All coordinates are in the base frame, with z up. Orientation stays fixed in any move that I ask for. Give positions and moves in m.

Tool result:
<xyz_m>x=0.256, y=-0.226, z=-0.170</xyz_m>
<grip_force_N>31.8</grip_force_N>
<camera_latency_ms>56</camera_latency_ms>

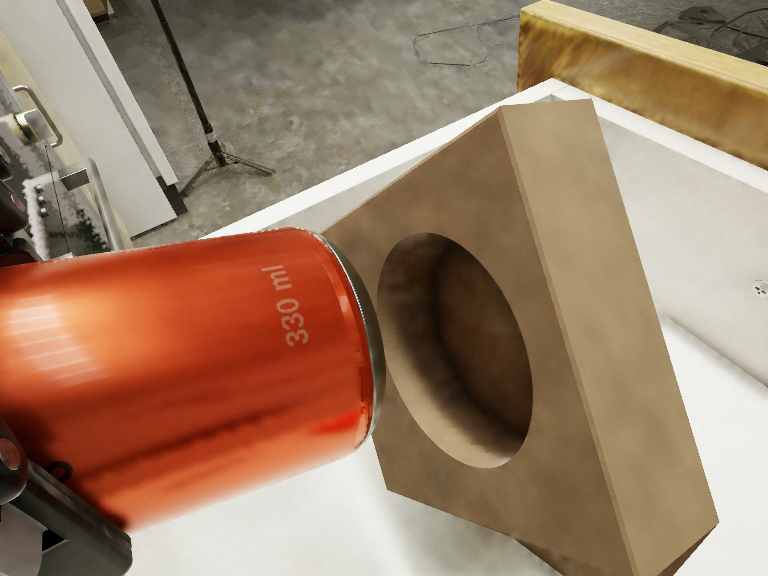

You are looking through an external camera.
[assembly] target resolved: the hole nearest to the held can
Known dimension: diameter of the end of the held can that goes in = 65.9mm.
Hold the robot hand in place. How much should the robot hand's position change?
x=0.000, y=0.000, z=0.000
